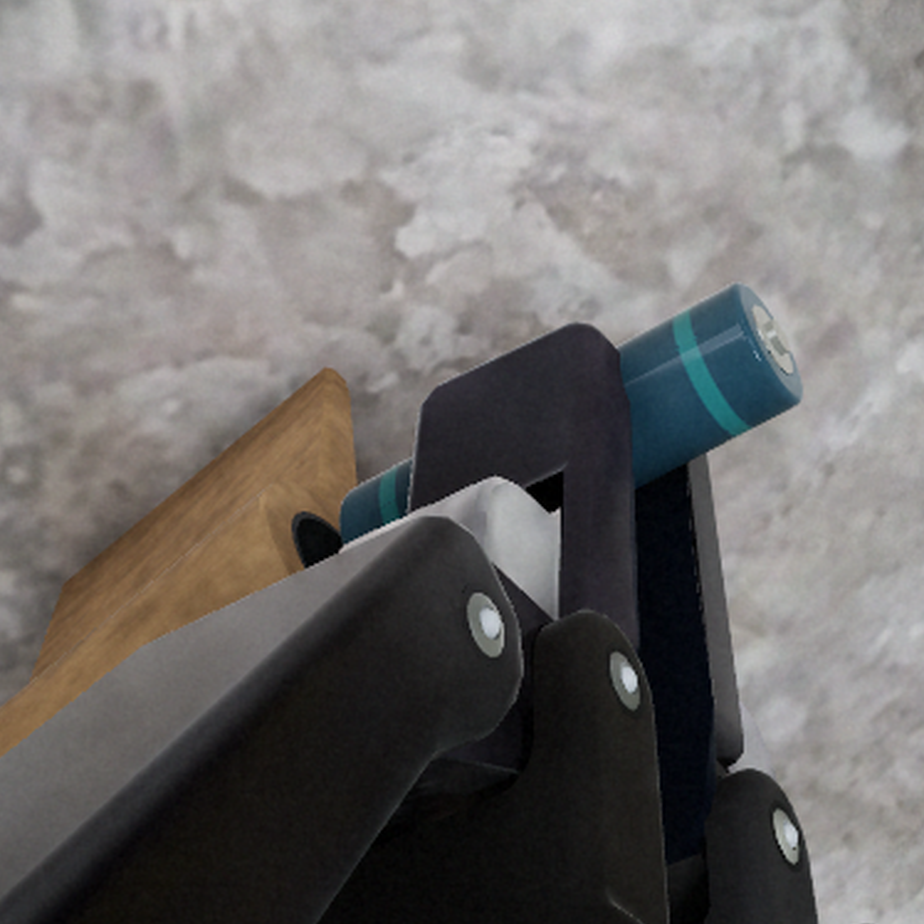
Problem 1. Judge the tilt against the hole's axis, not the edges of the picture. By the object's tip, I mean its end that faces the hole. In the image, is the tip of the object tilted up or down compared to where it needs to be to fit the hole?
up
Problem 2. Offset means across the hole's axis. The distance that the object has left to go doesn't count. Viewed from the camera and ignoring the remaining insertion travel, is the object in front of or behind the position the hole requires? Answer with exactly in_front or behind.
in_front
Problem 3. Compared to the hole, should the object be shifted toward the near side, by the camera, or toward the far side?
Toward the far side, 3 mm.
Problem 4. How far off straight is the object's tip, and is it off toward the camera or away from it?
10°, away from the camera
